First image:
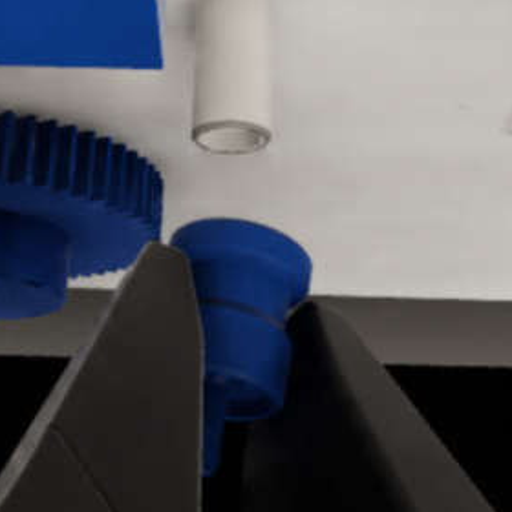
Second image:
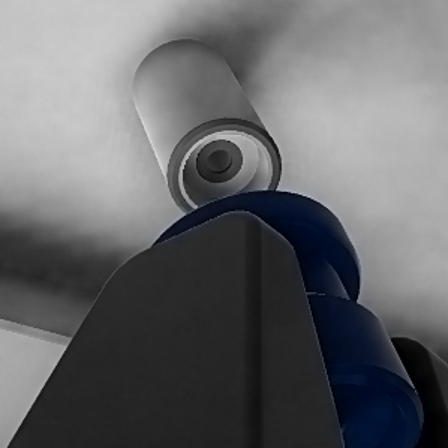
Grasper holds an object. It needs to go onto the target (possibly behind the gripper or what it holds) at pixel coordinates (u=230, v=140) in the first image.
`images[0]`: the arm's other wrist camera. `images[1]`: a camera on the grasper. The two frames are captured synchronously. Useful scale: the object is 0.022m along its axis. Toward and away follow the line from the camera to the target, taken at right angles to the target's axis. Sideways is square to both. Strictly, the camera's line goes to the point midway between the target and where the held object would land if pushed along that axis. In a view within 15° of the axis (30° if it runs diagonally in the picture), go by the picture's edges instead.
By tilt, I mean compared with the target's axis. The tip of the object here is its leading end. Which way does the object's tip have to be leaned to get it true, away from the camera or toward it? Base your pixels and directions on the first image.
Toward

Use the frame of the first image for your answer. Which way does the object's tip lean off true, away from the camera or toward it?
Away

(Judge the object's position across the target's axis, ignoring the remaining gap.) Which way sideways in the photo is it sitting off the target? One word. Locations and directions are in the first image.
right

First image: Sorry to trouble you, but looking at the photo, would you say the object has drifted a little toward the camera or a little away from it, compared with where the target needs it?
toward

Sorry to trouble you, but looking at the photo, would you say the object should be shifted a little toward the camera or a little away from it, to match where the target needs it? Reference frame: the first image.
away

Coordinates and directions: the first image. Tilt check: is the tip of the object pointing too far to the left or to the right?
right

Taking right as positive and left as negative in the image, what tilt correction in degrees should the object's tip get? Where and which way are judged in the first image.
-10°

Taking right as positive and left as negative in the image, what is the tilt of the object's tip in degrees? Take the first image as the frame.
10°
